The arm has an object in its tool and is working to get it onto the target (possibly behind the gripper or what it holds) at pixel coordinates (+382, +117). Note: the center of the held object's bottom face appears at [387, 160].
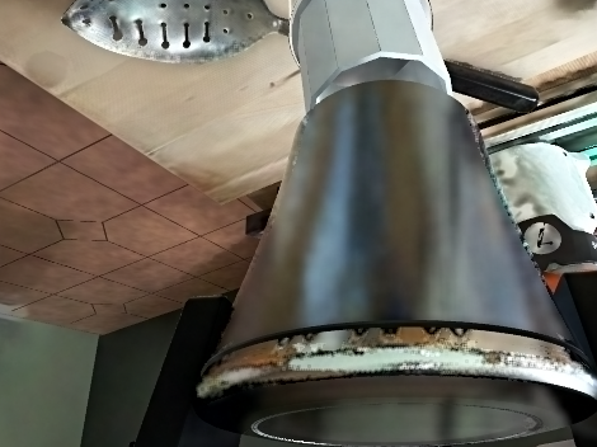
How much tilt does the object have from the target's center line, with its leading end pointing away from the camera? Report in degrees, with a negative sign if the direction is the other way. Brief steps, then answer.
If it were straight, the object would be seen about 52° from end-on
It's seen about 46° from end-on
Its tail end leans 52 - 46 = 6° closer to the camera, so its leading end points farther from the camera
Answer: +6

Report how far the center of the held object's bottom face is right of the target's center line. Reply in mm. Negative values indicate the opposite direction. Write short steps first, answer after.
Leading end at [387, 160], target at [382, 117]
Gap along the axis ≈ 17.6 mm
Pushed straight on, it lands at [375, 111]
Its miss has a component of 5.3 px left
Scale that way ≈ 3.6 px/mm
Offset = 5.3 / 3.6 = 1.5 mm
Answer: -1.5

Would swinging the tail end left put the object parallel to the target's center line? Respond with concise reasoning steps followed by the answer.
Leading end at [387, 160]
50 mm back along its center line: [393, 359]
If it were straight, that would be at [435, 360]
The difference has a component of 39.4 px left
At about 5.31 px/mm, that's 39.4 / 5.31 = 7.4 mm
Its tail end leans asin(7.4 / 50) = 9° that way, so its leading end points right
Answer: No

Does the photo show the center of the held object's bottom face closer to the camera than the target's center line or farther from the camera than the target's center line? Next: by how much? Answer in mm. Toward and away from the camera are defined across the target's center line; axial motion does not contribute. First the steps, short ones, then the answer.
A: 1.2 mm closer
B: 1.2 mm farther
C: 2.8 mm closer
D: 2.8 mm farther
Leading end at [387, 160], target at [382, 117]
Gap along the axis ≈ 17.6 mm
Pushed straight on, it lands at [375, 111]
Its miss has a component of 7.4 px closer to the camera
Scale that way ≈ 2.63 px/mm
Offset = 7.4 / 2.63 = 2.8 mm
Answer: C

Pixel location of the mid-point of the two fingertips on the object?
[391, 285]

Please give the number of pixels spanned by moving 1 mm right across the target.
3.6

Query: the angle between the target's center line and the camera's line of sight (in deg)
46

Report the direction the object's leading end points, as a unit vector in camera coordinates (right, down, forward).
[-0.01, -0.83, 0.56]
